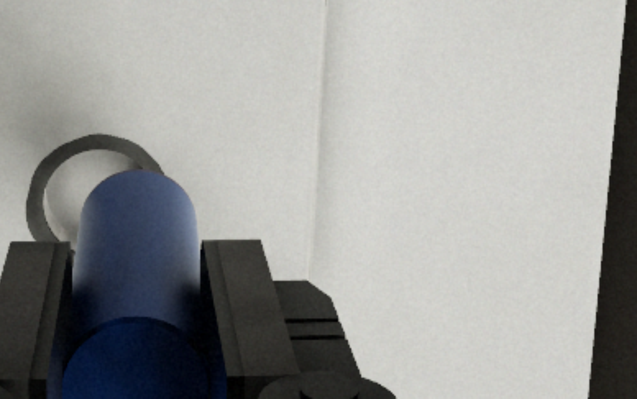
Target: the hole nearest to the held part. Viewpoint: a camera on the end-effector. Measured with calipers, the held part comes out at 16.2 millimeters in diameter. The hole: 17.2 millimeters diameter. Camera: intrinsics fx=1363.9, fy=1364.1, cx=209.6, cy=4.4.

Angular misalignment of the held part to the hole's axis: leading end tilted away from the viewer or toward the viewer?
toward

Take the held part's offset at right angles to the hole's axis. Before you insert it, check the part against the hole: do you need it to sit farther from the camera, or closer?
Farther
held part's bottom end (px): (138, 223)
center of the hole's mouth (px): (100, 204)
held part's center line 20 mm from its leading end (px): (137, 280)
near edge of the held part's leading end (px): (140, 167)
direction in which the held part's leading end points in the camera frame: [-0.04, -0.20, 0.98]
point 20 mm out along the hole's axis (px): (96, 250)

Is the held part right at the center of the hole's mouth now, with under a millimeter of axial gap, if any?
no
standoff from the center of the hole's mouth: 16.2 mm
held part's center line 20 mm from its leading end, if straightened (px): (138, 276)
